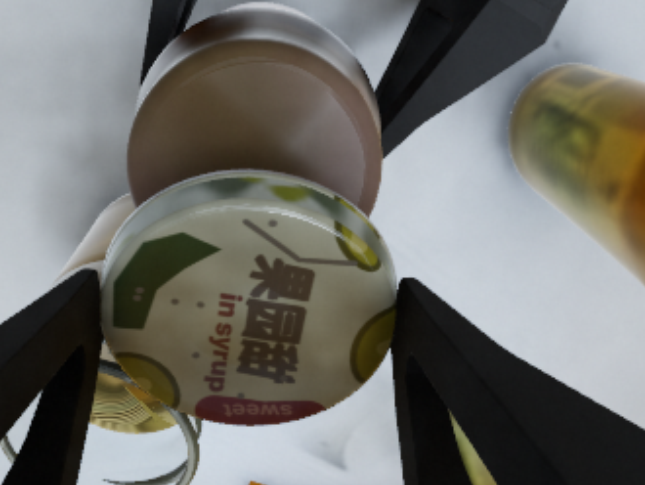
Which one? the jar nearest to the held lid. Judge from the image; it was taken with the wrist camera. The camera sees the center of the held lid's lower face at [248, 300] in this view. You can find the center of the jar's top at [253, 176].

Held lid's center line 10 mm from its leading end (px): [247, 332]
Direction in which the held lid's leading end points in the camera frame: [0.06, -0.40, 0.91]
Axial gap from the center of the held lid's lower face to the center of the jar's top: 8 mm
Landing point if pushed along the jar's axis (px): [250, 280]
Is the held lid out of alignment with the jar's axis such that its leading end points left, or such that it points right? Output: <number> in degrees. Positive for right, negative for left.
-1
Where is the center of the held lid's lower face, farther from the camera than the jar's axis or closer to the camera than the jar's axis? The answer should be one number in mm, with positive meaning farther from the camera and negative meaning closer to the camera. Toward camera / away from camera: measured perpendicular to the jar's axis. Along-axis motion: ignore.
23
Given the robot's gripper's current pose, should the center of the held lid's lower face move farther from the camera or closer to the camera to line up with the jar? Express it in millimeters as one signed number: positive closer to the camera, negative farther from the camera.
23
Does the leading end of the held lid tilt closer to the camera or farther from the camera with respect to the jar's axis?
Closer
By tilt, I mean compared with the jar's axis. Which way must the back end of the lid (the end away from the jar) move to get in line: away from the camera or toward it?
Toward it
